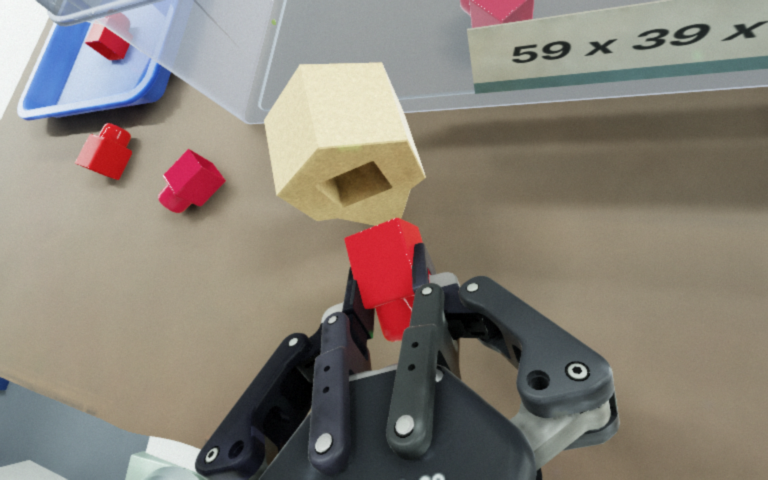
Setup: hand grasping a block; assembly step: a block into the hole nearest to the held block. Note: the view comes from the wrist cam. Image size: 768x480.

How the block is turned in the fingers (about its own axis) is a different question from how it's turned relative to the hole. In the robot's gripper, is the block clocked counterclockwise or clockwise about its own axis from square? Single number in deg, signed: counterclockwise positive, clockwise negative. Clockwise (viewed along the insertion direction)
7

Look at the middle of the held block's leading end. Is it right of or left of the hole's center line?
right

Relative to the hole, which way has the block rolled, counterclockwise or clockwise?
counterclockwise

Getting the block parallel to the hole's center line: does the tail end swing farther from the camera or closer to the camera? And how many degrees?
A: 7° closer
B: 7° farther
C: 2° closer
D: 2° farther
A

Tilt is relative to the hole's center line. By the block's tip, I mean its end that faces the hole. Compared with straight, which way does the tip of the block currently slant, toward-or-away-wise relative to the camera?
Toward the camera

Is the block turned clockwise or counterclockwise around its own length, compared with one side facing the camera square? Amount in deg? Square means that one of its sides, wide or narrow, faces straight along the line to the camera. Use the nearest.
21° counterclockwise

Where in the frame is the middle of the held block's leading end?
(382, 232)

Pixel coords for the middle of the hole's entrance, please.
(355, 186)

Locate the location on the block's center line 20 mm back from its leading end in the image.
(392, 267)

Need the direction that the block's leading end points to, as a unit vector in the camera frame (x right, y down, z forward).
[-0.25, -0.94, 0.24]

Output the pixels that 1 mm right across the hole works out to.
1.7

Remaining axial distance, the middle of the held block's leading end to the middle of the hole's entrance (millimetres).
32.0 mm

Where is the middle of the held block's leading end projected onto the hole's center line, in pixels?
(368, 236)

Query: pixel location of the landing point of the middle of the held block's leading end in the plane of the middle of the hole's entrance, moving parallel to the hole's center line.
(368, 182)

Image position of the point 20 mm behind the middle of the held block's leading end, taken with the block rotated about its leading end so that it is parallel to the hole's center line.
(391, 266)
